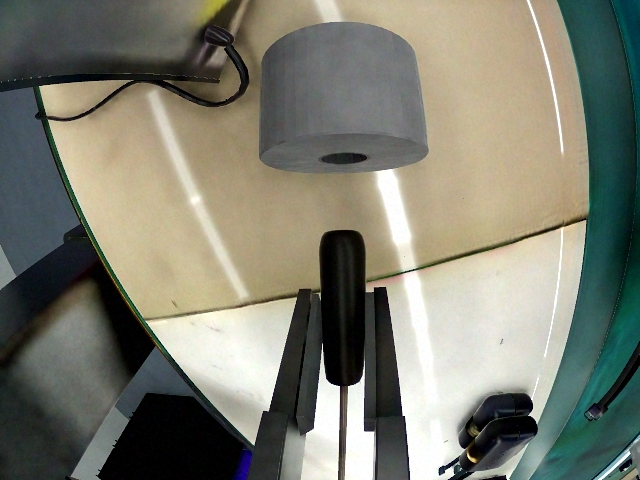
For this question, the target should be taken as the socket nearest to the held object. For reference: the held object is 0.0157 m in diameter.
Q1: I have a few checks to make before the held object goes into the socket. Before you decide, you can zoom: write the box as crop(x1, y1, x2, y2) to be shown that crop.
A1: crop(120, 100, 480, 460)
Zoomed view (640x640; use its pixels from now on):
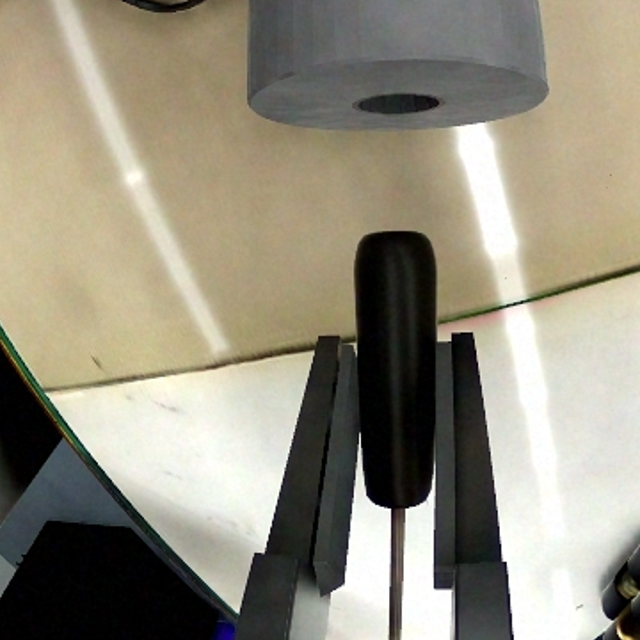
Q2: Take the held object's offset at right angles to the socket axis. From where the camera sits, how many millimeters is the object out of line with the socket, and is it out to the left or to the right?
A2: 1.8 mm, to the left
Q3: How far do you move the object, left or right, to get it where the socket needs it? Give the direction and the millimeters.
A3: 1.8 mm right
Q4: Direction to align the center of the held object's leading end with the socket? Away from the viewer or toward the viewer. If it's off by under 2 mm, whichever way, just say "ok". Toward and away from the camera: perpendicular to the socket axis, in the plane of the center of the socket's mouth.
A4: away
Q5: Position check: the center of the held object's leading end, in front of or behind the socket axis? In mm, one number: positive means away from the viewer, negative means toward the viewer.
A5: -5.2
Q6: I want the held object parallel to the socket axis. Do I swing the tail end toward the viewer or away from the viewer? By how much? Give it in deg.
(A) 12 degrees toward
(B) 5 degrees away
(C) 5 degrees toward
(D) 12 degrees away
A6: B
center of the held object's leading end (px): (394, 232)
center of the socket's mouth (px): (398, 104)
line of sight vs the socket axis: 77 degrees
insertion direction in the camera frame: [-0.03, -1.00, -0.04]
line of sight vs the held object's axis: 86 degrees
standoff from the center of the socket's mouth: 25.7 mm
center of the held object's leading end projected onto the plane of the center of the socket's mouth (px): (389, 98)
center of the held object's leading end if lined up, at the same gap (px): (403, 231)
